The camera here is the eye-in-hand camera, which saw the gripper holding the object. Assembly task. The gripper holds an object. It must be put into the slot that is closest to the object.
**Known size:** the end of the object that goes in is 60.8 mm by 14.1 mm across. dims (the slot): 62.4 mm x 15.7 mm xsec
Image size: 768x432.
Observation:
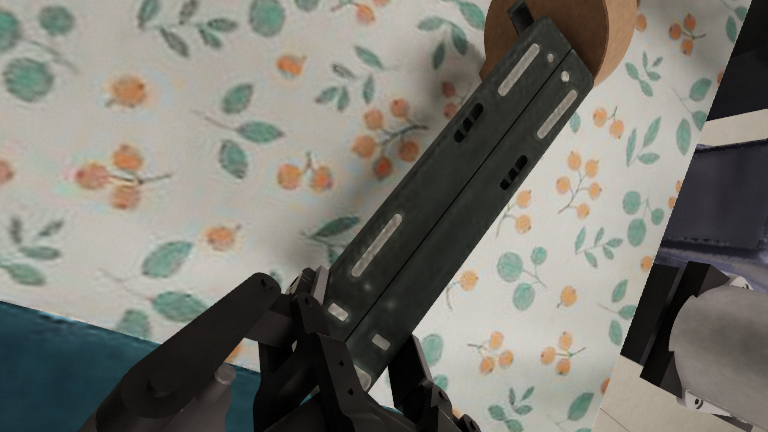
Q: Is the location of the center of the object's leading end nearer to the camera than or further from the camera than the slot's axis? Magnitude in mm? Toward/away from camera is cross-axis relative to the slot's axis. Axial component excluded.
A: 28.7 mm nearer
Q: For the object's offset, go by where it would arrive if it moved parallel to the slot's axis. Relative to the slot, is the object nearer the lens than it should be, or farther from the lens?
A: Nearer
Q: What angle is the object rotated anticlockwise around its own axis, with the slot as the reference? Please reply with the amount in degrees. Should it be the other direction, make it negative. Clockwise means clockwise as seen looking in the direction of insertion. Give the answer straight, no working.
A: -1
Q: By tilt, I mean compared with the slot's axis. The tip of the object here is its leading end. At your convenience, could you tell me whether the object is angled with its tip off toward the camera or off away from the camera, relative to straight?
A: Away
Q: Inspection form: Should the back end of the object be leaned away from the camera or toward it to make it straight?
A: The back end should be leaned 2° away from the camera.
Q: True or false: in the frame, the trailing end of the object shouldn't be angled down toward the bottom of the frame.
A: True
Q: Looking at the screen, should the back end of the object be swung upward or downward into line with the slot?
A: upward
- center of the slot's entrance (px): (533, 46)
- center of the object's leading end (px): (563, 52)
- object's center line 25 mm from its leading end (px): (543, 78)
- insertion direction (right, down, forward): [0.83, -0.53, 0.17]
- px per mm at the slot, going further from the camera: 1.2
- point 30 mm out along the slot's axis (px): (505, 62)
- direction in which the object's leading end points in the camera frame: [0.62, -0.77, 0.14]
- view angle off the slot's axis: 42°
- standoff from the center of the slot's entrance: 10.5 mm
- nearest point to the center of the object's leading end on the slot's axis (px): (524, 51)
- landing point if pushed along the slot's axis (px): (573, 46)
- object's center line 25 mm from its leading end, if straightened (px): (536, 68)
